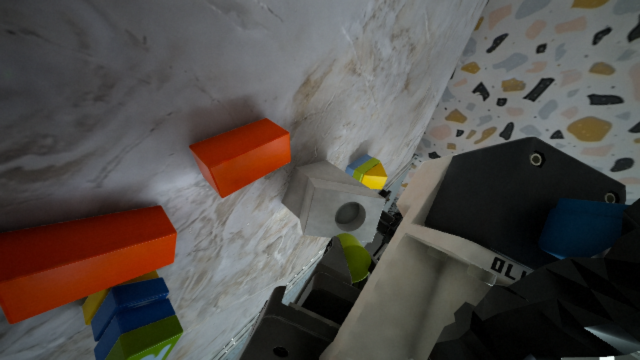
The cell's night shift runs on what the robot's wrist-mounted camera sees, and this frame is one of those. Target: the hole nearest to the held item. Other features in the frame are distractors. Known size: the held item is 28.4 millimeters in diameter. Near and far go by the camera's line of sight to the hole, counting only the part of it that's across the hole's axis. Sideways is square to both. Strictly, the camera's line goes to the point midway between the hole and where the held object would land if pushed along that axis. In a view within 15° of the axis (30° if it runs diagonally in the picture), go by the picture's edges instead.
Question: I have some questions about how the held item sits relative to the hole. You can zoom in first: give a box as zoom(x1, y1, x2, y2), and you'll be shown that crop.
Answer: zoom(290, 170, 420, 300)
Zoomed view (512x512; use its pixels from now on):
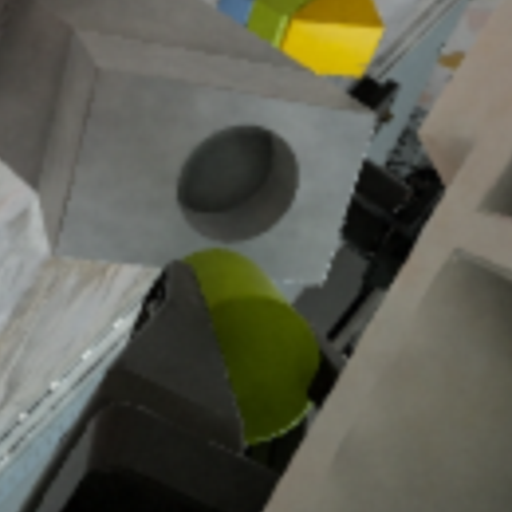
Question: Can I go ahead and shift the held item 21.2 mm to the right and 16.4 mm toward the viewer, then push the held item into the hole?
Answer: Not yet. Tilt the held item's back end 18 degrees away from the viewer, pivoting on its leading end. Then make that move, and guide it straight in.
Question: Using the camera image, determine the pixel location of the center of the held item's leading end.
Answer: (215, 306)
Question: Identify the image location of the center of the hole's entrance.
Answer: (238, 185)
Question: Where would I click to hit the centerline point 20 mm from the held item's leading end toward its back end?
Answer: (231, 337)
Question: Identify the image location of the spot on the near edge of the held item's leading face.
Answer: (182, 257)
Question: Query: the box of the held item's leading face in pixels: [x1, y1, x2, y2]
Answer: [156, 247, 273, 366]
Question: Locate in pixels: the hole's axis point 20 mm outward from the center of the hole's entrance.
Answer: (270, 223)
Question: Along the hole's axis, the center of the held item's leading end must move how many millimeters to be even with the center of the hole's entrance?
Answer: 12.3 mm
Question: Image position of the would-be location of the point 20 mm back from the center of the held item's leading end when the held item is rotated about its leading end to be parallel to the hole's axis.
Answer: (245, 360)
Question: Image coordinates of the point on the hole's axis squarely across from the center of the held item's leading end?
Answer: (257, 207)
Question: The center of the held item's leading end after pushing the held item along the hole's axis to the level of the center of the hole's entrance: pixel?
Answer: (199, 278)
